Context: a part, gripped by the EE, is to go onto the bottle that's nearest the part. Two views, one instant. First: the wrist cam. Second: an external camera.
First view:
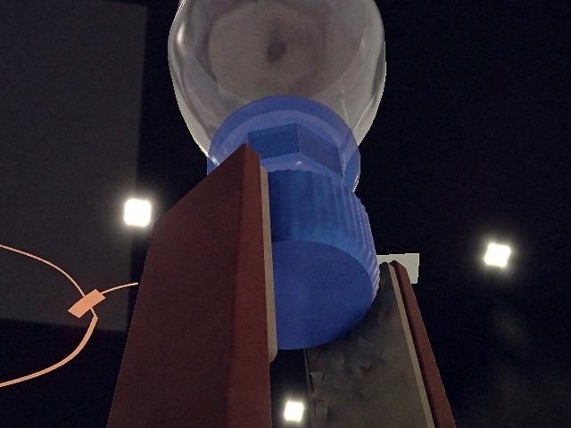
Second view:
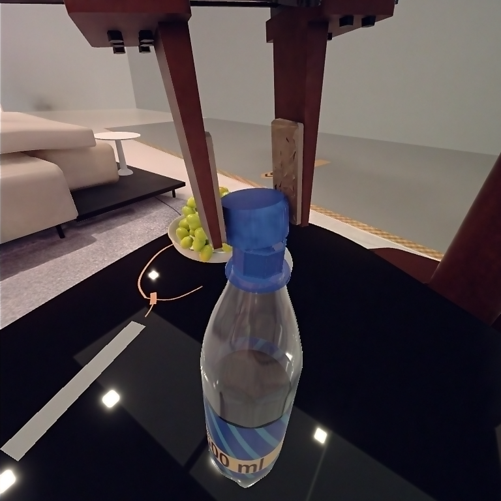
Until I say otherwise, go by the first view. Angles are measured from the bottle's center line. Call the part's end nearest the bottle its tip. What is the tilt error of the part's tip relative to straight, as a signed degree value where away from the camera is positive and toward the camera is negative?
-8°
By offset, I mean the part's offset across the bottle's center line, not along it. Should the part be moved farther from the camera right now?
No
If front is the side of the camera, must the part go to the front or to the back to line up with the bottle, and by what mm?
To the front, 3 mm.
